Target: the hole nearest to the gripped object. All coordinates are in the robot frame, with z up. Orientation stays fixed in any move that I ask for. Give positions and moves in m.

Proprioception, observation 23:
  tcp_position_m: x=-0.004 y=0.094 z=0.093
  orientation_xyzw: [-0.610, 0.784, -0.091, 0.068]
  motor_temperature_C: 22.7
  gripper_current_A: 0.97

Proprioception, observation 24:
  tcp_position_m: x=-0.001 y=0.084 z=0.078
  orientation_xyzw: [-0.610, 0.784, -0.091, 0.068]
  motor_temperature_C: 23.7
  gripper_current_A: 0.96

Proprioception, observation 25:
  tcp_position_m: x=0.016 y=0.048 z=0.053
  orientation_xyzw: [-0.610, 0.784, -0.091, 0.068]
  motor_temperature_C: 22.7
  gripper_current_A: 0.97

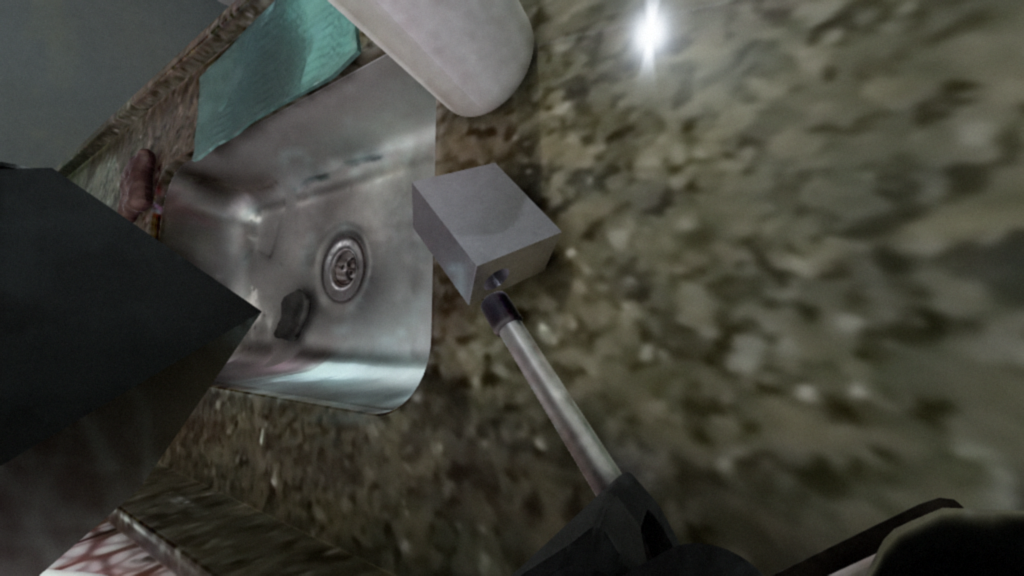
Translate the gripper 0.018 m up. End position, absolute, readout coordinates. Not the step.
x=0.016 y=0.048 z=0.071

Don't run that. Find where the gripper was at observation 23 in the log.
x=-0.004 y=0.094 z=0.093

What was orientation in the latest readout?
[-0.610, 0.784, -0.091, 0.068]

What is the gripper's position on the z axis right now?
0.053
